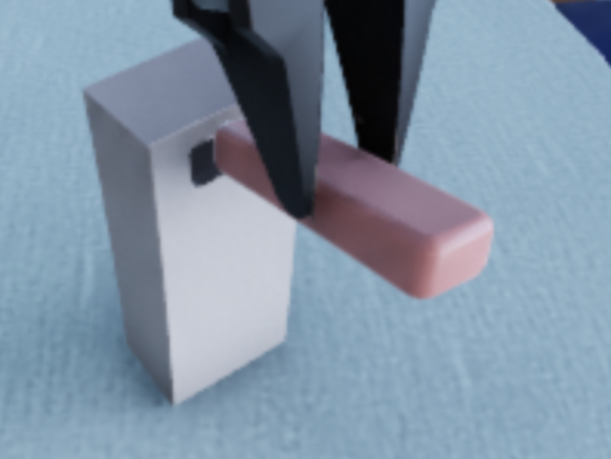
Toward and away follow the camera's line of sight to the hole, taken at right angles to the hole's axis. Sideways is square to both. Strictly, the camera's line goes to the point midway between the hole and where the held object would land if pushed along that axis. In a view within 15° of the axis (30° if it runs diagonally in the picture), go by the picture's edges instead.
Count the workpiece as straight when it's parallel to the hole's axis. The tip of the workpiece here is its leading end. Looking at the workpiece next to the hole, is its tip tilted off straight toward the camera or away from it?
Its tip is tilted off away from the camera.
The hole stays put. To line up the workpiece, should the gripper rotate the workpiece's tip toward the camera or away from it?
Rotate the tip 12° toward the camera.
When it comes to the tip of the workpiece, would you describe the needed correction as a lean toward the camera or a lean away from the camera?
Toward
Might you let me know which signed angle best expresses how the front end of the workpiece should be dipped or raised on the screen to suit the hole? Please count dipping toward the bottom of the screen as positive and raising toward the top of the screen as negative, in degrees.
-6°
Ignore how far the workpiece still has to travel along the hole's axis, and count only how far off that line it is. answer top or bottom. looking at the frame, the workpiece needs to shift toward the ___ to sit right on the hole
bottom
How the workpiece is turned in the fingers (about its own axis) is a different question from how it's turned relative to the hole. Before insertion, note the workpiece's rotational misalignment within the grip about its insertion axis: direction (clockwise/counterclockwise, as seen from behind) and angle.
Clockwise, 7°
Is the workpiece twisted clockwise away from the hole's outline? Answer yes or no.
Yes
